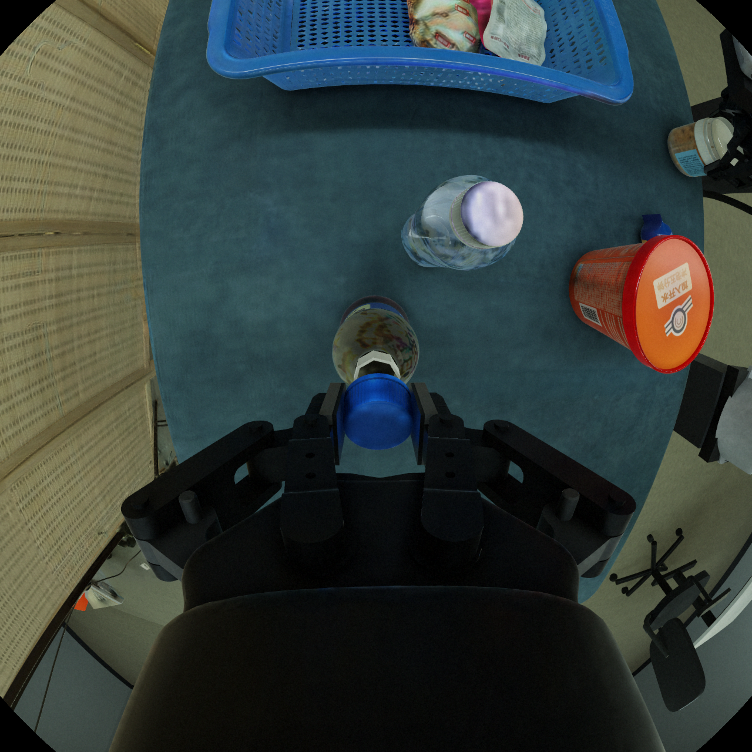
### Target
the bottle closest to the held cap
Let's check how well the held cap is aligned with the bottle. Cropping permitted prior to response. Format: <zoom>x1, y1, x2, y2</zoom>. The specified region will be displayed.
<zoom>320, 310, 450, 440</zoom>
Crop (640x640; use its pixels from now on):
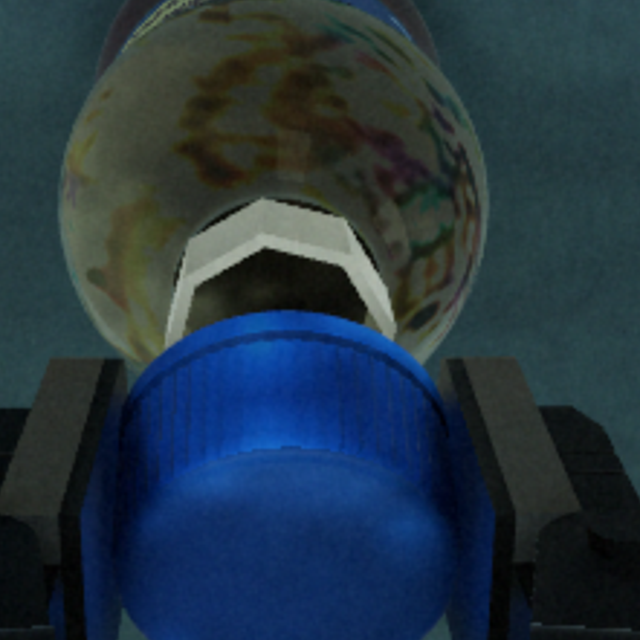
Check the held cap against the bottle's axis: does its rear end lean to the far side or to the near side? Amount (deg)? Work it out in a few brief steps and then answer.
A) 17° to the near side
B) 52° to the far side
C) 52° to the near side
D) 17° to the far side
If it were straight, the held cap would be seen about 23° from end-on
It's seen about 40° from end-on
Its rear end leans 40 - 23 = 17° to the far side, so its leading end points to the near side
Final answer: D
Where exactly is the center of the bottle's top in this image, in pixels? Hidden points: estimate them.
(278, 345)
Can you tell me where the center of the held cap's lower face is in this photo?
(283, 443)
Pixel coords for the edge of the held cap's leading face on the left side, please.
(117, 449)
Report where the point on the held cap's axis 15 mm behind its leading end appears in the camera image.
(287, 557)
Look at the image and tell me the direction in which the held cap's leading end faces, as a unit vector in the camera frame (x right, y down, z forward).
[-0.02, -0.59, 0.81]
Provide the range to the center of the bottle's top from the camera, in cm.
18.0 cm
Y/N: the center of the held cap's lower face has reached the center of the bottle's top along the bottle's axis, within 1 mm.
No
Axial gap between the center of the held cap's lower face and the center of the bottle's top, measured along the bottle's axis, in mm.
27.3 mm
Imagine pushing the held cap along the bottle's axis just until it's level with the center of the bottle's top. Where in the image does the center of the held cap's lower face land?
(279, 344)
